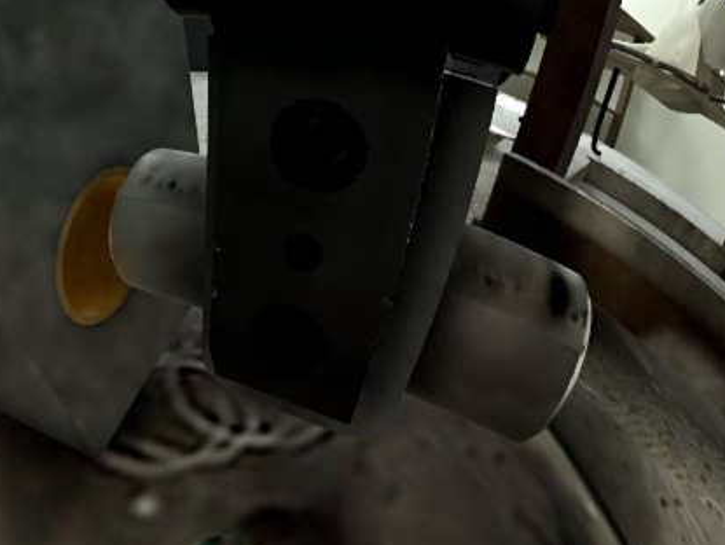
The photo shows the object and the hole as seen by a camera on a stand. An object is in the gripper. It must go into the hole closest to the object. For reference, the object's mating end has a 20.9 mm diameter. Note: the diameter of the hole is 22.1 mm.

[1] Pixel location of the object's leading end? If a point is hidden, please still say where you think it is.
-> (145, 216)
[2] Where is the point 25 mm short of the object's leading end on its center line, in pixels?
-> (313, 262)
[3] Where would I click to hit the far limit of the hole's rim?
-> (141, 253)
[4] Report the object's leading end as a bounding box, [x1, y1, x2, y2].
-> [103, 147, 179, 284]
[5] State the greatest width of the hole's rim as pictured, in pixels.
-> 144
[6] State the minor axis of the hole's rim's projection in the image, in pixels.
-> 76
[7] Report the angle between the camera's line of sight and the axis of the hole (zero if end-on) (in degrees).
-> 59
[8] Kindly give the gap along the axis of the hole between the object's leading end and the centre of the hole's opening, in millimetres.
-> 4.6
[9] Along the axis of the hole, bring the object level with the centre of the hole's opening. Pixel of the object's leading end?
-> (118, 210)
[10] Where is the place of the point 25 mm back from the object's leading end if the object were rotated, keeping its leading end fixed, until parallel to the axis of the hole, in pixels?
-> (313, 265)
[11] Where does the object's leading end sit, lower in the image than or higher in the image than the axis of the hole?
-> Higher
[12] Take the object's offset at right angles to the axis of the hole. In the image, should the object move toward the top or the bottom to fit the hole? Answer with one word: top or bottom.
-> bottom
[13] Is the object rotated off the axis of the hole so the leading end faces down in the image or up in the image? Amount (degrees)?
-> 1° down
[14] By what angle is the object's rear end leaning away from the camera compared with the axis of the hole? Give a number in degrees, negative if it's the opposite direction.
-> -1
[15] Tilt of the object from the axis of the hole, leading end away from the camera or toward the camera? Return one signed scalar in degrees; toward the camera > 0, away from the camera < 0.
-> -1
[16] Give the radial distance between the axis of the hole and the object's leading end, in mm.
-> 5.8
